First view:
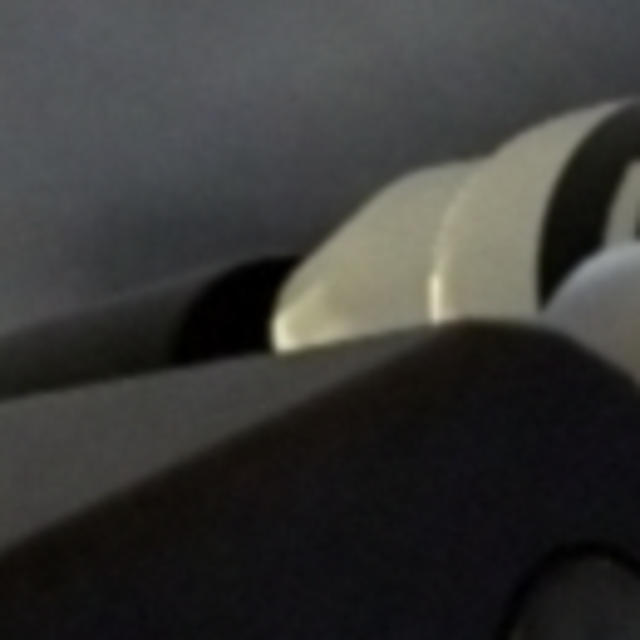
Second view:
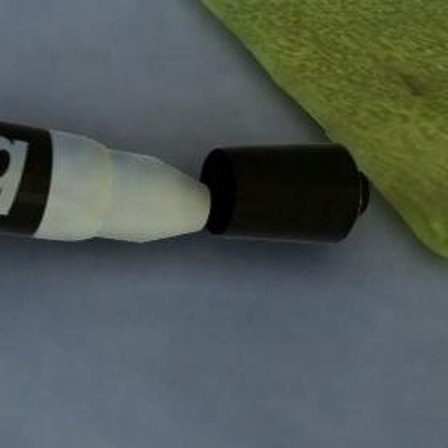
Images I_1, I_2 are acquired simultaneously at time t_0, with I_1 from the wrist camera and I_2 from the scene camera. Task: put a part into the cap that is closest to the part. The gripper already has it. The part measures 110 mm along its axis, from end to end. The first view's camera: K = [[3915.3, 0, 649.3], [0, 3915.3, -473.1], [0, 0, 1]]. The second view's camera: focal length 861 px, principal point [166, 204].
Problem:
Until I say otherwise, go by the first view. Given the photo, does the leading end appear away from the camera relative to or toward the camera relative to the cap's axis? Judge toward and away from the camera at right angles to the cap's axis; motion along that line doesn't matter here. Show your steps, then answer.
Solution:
The first view: leading end at [342, 332], cap at [295, 403]
The second view: leading end at [200, 207], cap at [217, 191]
Let g be the gap along the axis, d the offset away from the first view's camera, and s the offset downward in the first view
s ≈ -2.4 mm
In the first view it looks 3.3 mm out along the axis: 0.54 g + 0.84 d + 0.01 s = 3.3
In the second view it looks 3.0 mm out along the axis: 0.9 g + 0.42 d + 0.06 s = 3.0
Solving: g = 2.4 mm, d = 2.4 mm
Final answer: Away
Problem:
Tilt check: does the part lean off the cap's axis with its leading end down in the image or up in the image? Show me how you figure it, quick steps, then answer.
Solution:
Leading end at [342, 332]
10 mm back along its center line: [455, 317]
If it were straight, that would be at [450, 289]
The difference has a component of 27.7 px down in the image
At about 21.06 px/mm, that's 27.7 / 21.06 = 1.3 mm
Its back end leans asin(1.3 / 10) = 7° that way, so its leading end points up in the image
Final answer: Up
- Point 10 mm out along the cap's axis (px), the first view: [402, 363]
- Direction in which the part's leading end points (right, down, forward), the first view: [-0.61, 0.23, 0.76]
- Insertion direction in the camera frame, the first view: [-0.58, 0.36, 0.73]
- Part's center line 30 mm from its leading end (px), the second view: [28, 181]
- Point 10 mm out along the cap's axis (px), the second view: [163, 191]
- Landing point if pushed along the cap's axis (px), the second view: [212, 207]
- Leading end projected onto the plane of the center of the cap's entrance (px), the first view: [317, 342]
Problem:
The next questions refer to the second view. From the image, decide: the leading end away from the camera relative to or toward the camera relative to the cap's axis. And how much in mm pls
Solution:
Away, 2.1 mm
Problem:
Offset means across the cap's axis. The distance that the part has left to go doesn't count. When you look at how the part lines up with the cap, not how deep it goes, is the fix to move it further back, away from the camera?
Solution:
No
